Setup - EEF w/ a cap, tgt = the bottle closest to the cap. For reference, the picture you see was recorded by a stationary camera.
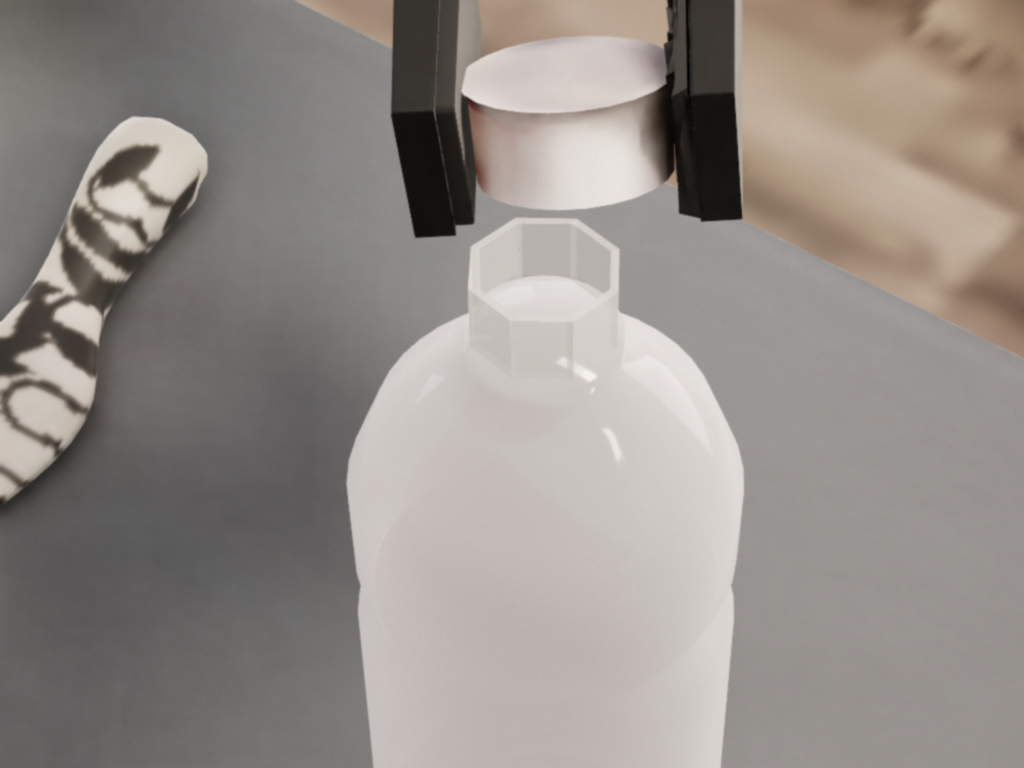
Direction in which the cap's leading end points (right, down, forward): [0.09, 0.90, 0.43]
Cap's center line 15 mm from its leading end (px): (568, 82)
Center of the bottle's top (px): (544, 269)
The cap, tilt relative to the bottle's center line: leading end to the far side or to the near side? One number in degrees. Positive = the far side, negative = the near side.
-20
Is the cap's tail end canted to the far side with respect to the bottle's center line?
Yes
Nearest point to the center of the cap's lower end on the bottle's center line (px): (543, 172)
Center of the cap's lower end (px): (576, 171)
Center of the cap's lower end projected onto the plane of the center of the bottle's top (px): (575, 268)
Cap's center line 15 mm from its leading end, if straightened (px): (576, 99)
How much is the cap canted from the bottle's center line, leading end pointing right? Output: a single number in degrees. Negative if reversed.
5
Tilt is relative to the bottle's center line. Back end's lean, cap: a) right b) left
b
